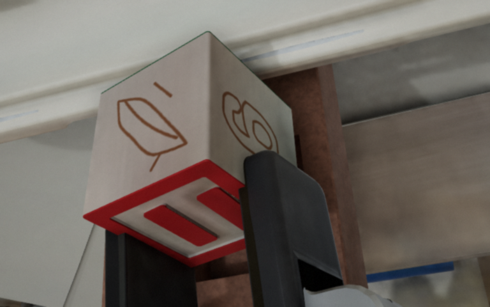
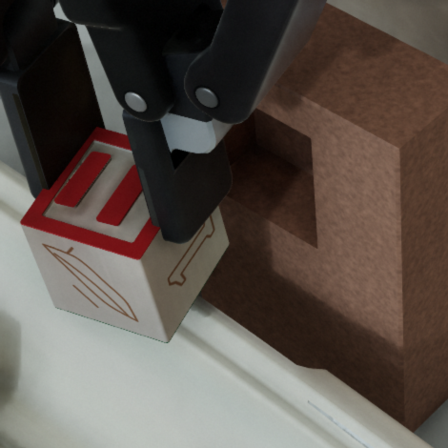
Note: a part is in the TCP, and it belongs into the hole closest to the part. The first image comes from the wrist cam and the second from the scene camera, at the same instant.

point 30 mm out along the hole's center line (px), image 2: (166, 236)
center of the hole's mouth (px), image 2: (256, 162)
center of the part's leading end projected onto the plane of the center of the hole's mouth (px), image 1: (273, 220)
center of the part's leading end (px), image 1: (240, 188)
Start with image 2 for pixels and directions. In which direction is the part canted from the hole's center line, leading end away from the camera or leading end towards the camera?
away
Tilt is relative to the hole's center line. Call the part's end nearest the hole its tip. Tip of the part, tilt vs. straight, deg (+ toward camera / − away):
-3°
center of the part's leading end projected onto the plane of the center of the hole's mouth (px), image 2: (228, 130)
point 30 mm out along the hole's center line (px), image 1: (191, 161)
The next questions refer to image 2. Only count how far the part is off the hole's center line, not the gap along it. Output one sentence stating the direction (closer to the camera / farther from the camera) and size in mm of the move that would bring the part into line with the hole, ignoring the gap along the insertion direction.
Move it 0.9 mm closer to the camera.
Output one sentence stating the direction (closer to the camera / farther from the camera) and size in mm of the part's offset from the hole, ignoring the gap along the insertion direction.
The part is 0.9 mm farther from the camera.
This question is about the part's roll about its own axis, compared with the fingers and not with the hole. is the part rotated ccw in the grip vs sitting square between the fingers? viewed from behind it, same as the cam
no
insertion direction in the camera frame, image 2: [0.64, -0.57, 0.52]
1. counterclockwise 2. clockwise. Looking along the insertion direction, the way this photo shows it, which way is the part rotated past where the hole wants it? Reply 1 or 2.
1
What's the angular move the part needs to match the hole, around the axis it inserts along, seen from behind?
2 degrees clockwise
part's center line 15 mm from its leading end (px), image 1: (196, 157)
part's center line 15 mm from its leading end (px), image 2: (127, 234)
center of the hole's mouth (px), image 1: (242, 207)
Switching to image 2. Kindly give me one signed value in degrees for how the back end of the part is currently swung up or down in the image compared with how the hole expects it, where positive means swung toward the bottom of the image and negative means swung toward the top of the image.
+16°
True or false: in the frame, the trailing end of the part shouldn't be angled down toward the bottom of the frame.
True
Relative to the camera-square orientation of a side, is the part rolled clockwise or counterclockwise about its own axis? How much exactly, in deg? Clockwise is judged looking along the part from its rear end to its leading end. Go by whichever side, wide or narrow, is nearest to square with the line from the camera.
32° counterclockwise
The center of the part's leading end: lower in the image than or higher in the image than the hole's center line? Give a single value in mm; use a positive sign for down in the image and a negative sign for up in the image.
-9.7
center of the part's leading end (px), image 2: (160, 184)
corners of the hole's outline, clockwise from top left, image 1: (181, 162), (299, 134), (314, 261), (182, 284)
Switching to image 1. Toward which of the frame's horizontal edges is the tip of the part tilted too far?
Toward the bottom edge
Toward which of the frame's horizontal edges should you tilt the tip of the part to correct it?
Toward the top edge
